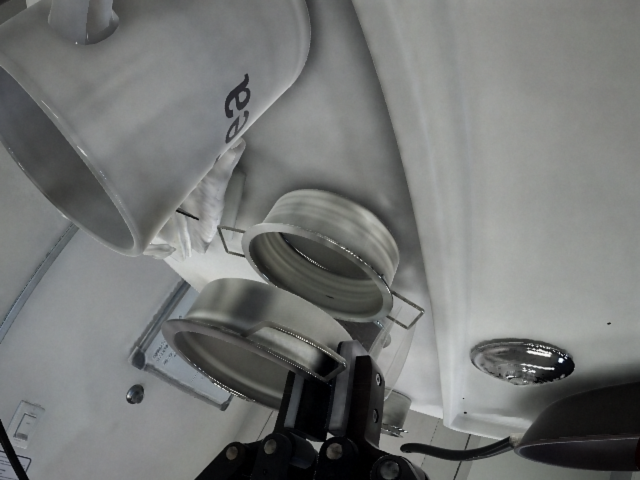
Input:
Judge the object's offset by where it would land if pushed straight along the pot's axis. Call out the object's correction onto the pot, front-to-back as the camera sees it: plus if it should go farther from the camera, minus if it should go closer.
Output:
+14.9 mm
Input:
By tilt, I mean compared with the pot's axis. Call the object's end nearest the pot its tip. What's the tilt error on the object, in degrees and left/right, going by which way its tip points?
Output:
3° left
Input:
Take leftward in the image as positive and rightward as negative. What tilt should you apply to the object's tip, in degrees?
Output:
-3°
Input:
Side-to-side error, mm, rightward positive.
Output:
-5.0 mm
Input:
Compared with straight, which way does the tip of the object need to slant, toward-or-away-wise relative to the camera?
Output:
Toward the camera
